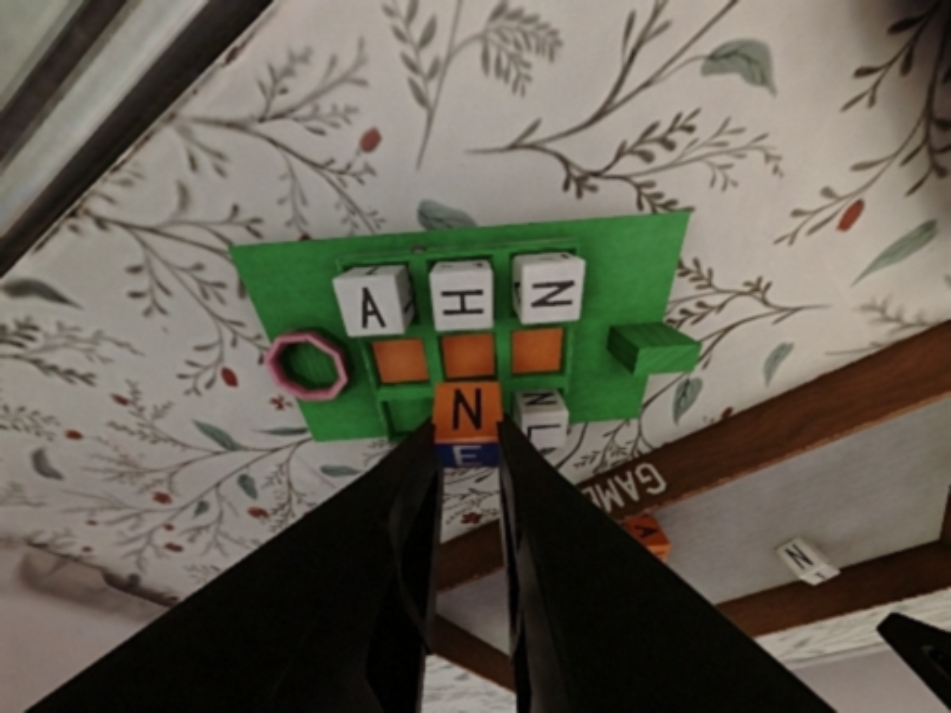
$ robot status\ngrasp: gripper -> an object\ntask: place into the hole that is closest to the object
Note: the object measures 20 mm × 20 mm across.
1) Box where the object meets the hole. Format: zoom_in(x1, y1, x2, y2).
zoom_in(370, 260, 600, 490)
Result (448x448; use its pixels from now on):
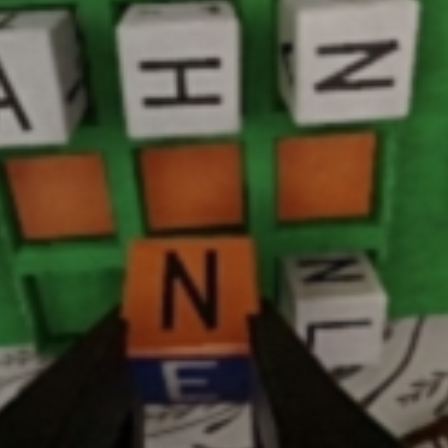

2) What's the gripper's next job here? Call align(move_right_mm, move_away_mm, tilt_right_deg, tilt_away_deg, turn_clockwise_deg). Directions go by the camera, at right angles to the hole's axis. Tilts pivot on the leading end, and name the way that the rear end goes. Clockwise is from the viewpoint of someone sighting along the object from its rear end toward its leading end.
align(0.0, -0.2, 1, -21, -2)

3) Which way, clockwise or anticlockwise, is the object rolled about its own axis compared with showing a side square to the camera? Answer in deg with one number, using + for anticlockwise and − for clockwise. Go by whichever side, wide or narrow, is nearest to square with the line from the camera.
3
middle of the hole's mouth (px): [193, 195]
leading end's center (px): [194, 268]
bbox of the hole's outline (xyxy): [132, 141, 248, 245]
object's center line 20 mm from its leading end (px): [192, 381]
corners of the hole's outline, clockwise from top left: [132, 150], [245, 141], [248, 237], [145, 245]
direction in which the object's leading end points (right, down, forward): [0.00, -0.74, 0.67]
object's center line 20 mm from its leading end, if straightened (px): [195, 352]
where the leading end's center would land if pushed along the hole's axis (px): [193, 196]
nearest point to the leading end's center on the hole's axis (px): [194, 267]
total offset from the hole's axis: 0.2 mm
